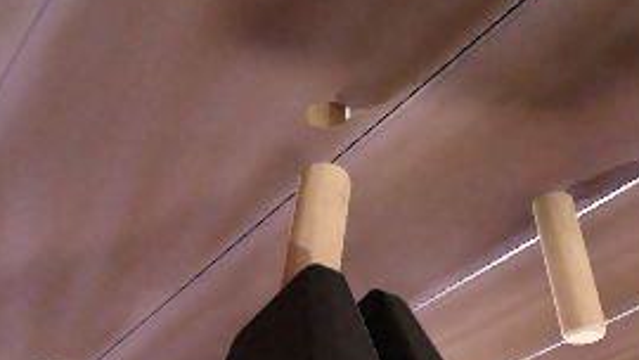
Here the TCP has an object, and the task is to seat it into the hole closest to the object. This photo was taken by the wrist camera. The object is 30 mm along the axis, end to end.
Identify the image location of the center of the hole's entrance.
x=327, y=114
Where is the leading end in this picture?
x=326, y=173
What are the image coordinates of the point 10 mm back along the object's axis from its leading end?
x=312, y=257
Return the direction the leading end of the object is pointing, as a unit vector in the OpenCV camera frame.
[0.10, -0.77, 0.63]
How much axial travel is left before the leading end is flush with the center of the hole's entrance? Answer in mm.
7 mm
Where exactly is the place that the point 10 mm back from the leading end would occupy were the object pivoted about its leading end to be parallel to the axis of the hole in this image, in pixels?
x=331, y=259
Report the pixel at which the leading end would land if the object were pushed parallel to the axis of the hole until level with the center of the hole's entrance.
x=322, y=116
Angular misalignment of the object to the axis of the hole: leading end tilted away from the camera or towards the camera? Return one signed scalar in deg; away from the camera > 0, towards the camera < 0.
2.7
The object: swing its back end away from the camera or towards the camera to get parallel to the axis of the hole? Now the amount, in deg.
away, 2.7°
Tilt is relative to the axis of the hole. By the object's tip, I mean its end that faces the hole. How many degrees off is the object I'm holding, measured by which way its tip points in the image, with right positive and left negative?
11.1°
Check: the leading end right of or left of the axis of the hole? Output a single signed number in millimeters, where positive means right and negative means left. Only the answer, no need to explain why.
-1
